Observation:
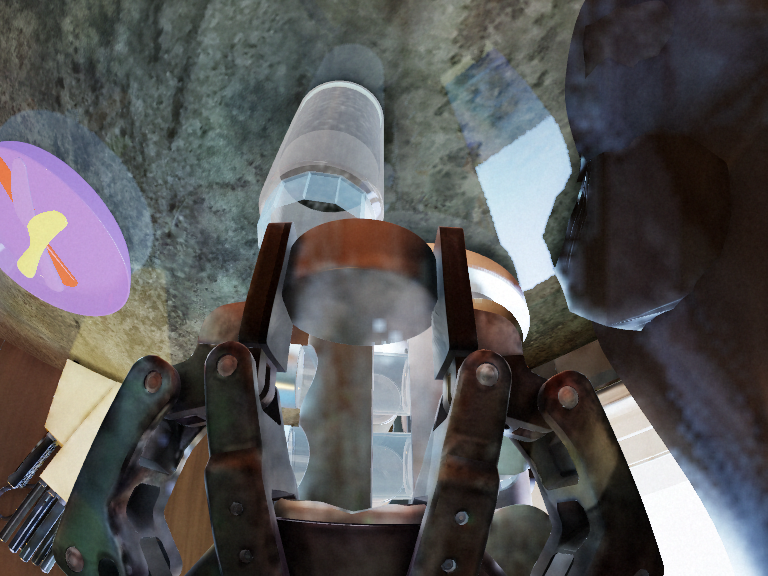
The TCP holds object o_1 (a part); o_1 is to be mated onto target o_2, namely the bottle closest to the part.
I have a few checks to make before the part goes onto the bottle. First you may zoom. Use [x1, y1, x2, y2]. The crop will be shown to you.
[170, 110, 550, 490]
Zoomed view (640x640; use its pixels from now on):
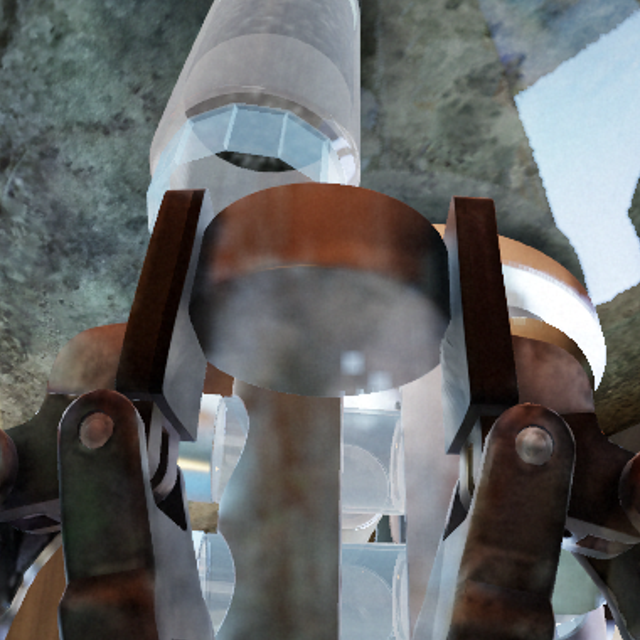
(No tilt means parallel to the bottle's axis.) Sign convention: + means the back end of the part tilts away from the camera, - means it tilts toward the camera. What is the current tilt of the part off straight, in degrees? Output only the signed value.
+6.3
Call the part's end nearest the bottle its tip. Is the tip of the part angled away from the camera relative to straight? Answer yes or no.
no
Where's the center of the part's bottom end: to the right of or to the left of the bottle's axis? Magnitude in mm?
14.8 mm right
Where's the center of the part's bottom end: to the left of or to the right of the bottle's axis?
Right
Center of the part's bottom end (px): [323, 265]
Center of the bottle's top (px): [243, 225]
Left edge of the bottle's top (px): [146, 215]
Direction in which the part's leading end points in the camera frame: [0.02, -0.84, 0.54]
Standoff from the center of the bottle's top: 9.0 mm
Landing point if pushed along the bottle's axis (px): [325, 228]
